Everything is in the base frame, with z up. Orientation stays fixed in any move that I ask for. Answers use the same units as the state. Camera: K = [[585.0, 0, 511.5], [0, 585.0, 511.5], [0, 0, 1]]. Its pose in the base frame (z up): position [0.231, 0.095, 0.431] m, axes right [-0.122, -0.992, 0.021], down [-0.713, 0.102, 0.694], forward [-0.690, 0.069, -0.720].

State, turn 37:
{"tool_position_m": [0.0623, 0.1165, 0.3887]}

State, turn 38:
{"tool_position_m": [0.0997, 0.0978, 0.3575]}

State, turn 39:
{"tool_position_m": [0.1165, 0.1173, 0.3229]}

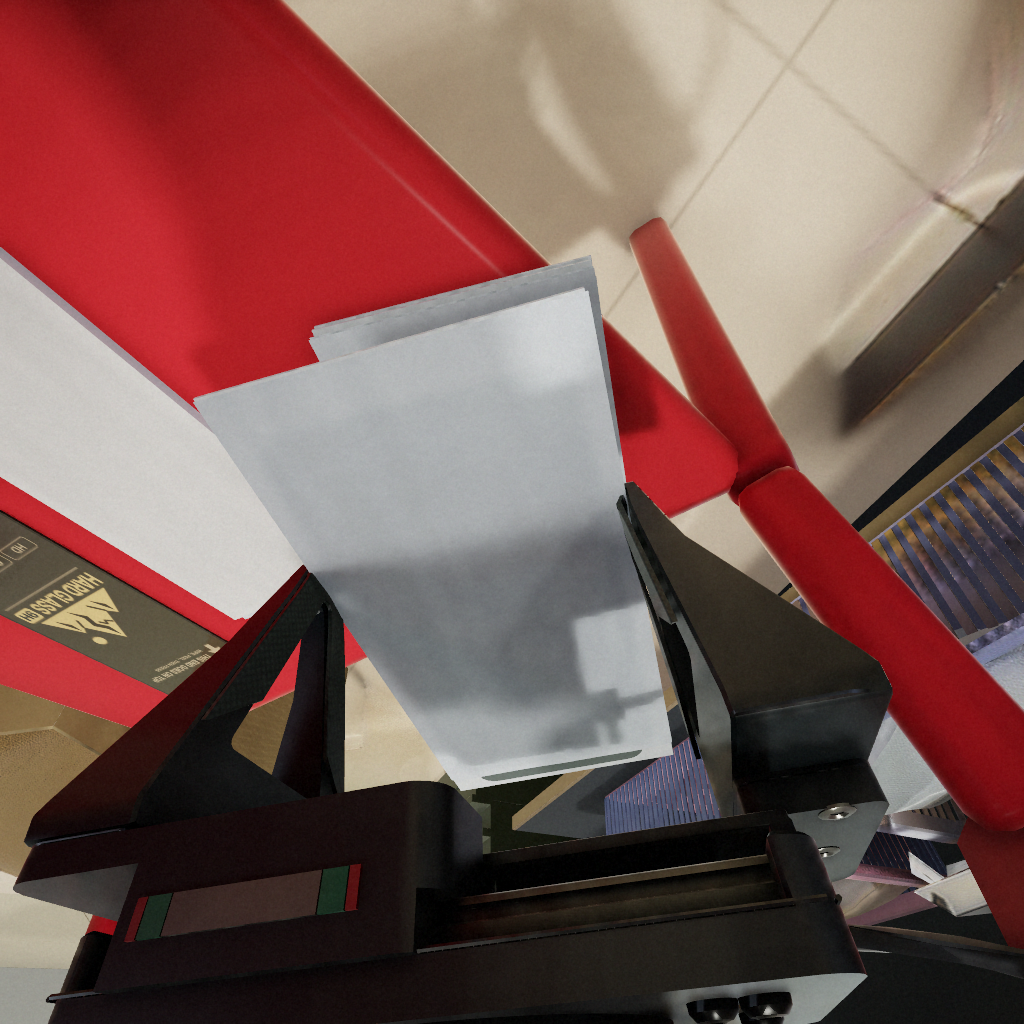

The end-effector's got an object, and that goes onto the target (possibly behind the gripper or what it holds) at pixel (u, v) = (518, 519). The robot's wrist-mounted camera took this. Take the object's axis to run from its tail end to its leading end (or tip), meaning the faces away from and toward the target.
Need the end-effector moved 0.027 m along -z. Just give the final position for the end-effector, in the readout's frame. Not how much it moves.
[0.1165, 0.1173, 0.2959]
